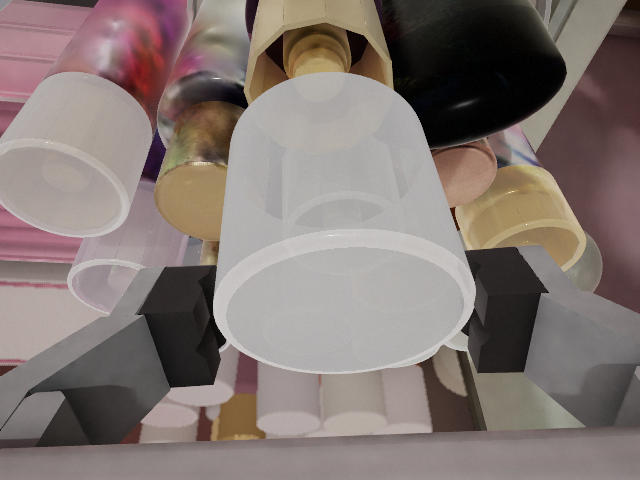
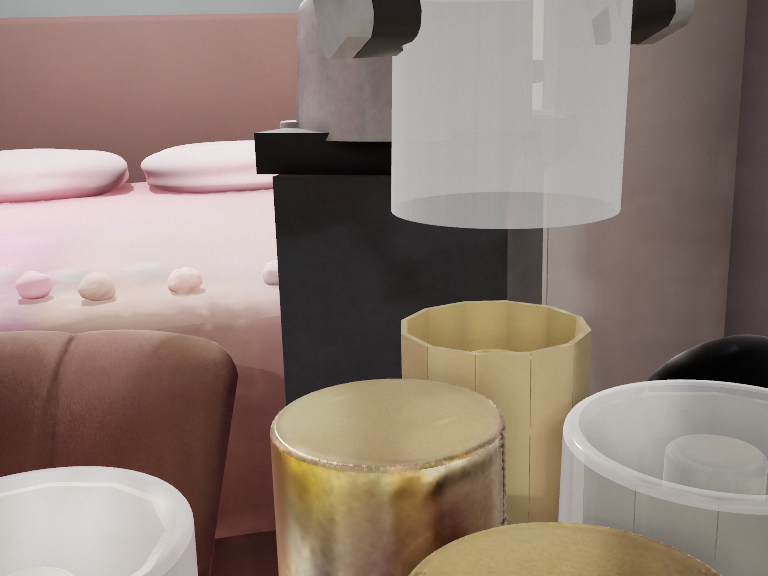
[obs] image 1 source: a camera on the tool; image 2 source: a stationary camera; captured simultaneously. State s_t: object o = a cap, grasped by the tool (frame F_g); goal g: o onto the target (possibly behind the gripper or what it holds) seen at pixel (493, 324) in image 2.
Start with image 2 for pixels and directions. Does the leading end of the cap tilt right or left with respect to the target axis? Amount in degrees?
left, 0.8 deg

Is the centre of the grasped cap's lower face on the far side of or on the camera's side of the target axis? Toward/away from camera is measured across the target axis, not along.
camera's side

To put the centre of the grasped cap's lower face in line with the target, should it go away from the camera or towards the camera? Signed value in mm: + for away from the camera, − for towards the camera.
2.2

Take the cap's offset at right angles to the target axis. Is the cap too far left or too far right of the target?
right
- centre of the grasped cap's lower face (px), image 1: (327, 162)
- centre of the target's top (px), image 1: (320, 94)
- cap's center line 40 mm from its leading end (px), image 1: (339, 295)
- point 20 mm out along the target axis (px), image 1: (322, 136)
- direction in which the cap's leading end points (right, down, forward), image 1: [-0.04, -0.76, 0.65]
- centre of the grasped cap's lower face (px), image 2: (503, 209)
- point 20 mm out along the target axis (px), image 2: (493, 237)
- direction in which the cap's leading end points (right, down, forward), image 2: [0.02, 0.97, 0.25]
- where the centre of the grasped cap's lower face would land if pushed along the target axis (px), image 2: (503, 327)
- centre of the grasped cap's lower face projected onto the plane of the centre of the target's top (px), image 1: (323, 103)

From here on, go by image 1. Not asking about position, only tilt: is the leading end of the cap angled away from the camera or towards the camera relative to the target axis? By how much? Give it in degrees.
towards, 0.7 deg
